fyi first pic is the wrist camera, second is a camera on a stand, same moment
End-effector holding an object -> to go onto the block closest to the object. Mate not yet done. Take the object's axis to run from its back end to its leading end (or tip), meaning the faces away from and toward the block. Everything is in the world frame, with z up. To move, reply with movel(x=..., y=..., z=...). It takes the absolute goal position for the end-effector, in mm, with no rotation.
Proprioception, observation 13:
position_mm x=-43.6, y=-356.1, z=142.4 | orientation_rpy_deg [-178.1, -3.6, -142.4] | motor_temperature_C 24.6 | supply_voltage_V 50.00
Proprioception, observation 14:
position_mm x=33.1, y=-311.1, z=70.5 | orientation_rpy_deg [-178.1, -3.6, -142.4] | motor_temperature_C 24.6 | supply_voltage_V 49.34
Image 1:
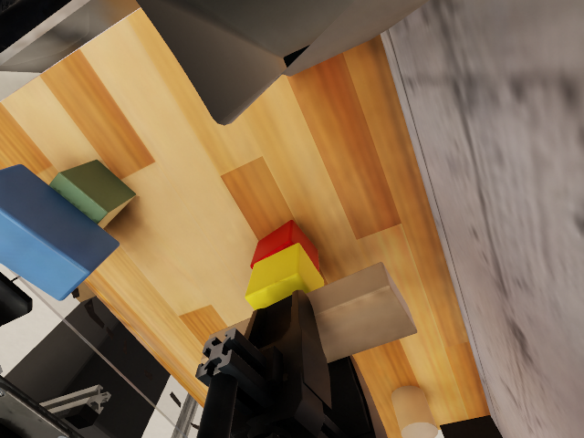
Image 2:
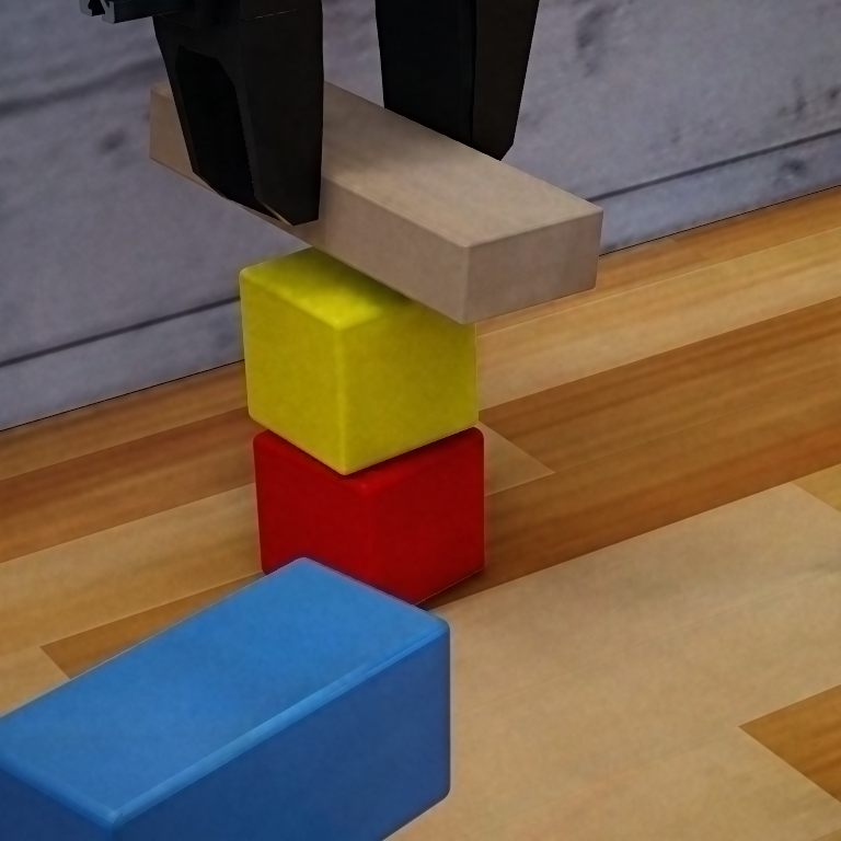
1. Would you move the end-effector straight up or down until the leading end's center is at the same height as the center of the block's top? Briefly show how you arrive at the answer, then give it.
Now at x=33.1, y=-311.1, z=70.5
Move by x=0.0, y=0.0, z=-5.6
x: 33.1 + 0.0 = 33.1
y: -311.1 + 0.0 = -311.1
z: 70.5 - 5.6 = 64.9
=> movel(x=33.1, y=-311.1, z=64.9)
